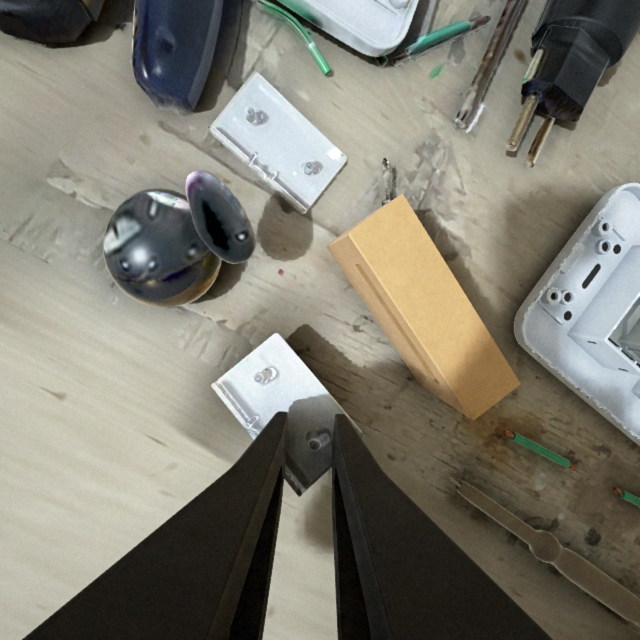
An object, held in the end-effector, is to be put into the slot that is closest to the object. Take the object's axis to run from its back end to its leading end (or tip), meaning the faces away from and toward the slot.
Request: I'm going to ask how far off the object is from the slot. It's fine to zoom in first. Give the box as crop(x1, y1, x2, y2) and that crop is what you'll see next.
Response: crop(190, 220, 470, 500)
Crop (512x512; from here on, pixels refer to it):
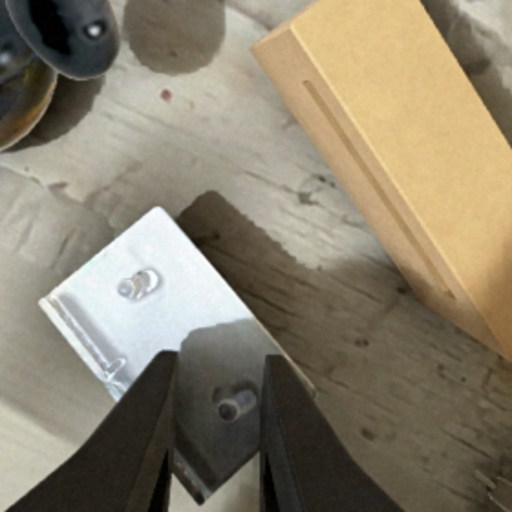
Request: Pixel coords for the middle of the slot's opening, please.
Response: (380, 193)
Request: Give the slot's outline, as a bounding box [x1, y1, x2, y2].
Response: [301, 79, 458, 302]
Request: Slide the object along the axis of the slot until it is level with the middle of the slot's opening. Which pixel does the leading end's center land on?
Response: (376, 193)
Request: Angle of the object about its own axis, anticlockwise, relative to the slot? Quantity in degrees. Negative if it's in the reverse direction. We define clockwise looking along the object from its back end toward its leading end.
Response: 19
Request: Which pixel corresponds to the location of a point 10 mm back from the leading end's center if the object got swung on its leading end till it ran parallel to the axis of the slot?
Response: (191, 331)
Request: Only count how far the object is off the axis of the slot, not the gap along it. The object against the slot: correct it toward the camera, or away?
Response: toward the camera
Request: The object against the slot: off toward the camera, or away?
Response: away
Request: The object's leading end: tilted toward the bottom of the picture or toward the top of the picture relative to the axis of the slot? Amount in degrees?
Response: 4° up
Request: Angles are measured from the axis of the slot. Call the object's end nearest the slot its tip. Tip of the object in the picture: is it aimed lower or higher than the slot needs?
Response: higher
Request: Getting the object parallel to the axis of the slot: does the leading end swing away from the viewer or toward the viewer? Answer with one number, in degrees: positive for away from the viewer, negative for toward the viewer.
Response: -6
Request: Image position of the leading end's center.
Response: (237, 296)
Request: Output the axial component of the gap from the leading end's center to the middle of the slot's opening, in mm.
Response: 30.7
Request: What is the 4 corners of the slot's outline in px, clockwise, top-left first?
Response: (301, 81), (309, 79), (458, 302), (444, 293)
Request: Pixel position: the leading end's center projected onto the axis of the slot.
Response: (238, 299)
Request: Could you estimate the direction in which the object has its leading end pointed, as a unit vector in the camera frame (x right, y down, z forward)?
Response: [0.76, -0.63, 0.17]
